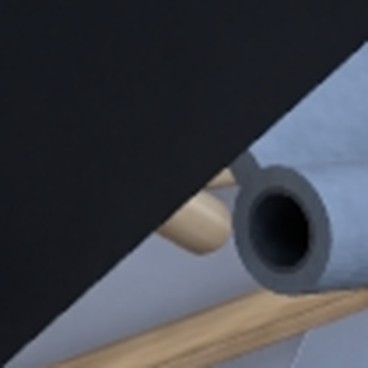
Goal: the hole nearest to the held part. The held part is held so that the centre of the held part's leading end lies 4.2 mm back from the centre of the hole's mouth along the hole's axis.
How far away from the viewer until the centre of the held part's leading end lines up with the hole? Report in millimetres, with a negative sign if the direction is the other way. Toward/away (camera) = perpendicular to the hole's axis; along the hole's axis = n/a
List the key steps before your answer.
Leading end at (209, 229), hole at (280, 230)
Gap along the axis ≈ 4.2 mm
Pushed straight in, it lands at (235, 227)
Its miss has a component of 43.9 px away from the viewer
Scale that way ≈ 6.53 px/mm
Offset = 43.9 / 6.53 = 6.7 mm
So: -6.7
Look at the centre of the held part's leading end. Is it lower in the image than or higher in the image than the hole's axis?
higher
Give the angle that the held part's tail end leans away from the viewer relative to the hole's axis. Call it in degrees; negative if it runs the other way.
-13
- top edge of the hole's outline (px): (275, 192)
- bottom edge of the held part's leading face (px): (206, 258)
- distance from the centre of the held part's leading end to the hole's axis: 6.8 mm
